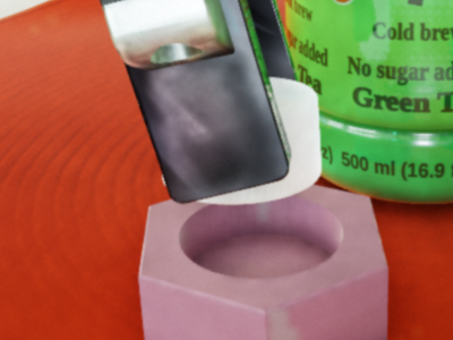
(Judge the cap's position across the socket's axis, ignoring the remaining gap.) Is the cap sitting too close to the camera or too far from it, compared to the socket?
Too far
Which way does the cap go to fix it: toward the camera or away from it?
Toward the camera, 0.9 mm.
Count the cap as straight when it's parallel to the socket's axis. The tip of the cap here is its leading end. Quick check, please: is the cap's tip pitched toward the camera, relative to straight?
Yes
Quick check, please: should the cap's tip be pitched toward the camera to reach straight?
No
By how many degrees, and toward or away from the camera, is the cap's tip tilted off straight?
7 degrees, toward the camera.
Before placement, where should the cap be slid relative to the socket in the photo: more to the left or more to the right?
It should be slid more to the right.
